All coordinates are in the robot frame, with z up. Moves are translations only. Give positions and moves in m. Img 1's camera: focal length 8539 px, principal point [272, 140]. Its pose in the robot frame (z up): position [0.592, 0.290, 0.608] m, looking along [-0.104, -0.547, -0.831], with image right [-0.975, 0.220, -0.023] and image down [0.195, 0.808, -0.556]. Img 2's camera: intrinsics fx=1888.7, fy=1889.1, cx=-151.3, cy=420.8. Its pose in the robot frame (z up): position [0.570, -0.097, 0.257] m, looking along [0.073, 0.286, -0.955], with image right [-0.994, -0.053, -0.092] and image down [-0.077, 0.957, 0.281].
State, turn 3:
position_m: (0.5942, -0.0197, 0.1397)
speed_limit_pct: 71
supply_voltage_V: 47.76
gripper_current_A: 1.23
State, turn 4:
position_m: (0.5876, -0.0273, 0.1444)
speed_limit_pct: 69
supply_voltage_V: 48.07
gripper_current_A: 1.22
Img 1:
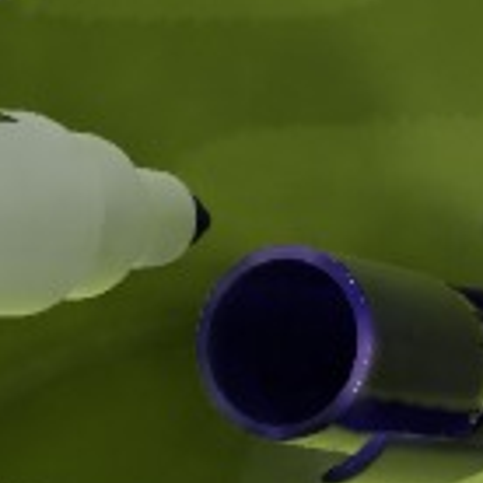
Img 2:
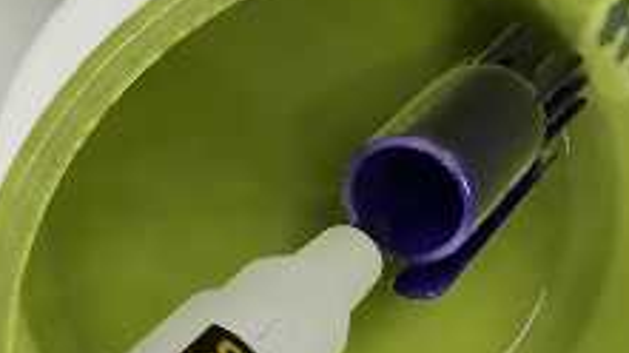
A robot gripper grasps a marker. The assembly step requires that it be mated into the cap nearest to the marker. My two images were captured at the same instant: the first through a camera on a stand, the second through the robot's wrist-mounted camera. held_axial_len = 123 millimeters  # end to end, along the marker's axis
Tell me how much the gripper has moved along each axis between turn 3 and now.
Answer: (-0.0066, -0.0076, 0.0047)
